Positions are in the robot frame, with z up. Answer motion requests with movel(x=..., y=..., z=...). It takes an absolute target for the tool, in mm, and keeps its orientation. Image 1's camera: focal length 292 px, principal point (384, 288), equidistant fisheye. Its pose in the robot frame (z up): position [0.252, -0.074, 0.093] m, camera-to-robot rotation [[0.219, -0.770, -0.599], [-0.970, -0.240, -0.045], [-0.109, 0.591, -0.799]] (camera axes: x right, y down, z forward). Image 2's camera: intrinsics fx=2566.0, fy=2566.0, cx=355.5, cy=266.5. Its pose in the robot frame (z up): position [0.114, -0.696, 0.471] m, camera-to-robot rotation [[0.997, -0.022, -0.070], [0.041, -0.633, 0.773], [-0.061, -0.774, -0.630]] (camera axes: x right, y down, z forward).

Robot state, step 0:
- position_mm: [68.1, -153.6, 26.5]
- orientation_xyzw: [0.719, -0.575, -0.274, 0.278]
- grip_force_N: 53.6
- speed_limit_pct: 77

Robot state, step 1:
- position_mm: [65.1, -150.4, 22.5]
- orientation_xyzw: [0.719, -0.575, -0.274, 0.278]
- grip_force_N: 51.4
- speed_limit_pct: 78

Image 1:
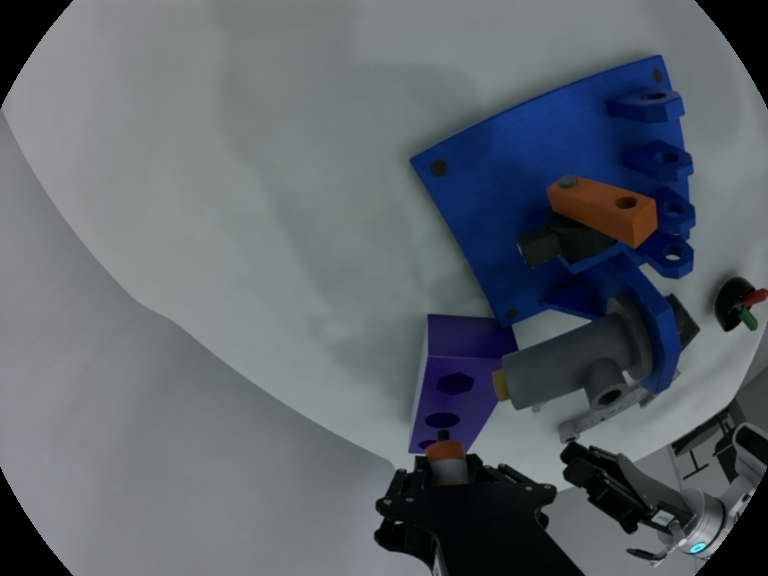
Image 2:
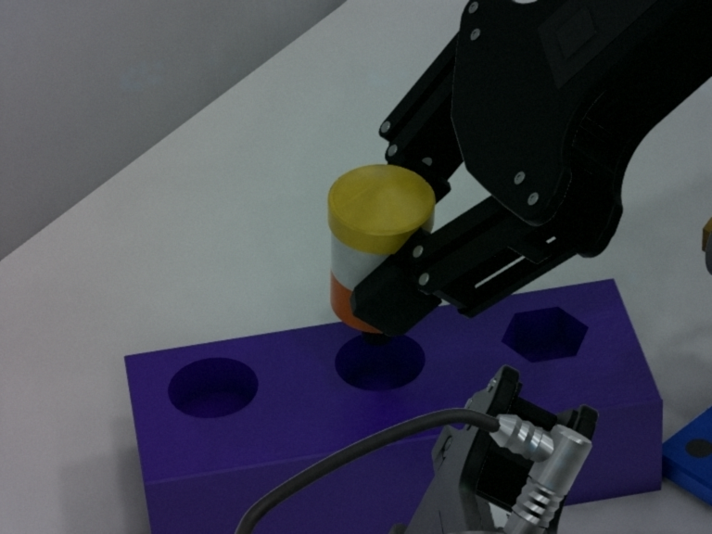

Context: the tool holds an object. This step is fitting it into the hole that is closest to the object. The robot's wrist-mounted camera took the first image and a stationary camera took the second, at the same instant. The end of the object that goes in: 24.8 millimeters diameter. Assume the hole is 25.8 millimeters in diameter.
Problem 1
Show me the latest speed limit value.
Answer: 78%
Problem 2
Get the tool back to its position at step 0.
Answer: movel(x=68.1, y=-153.6, z=26.5)
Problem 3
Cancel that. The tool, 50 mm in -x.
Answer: movel(x=15.1, y=-150.4, z=22.5)
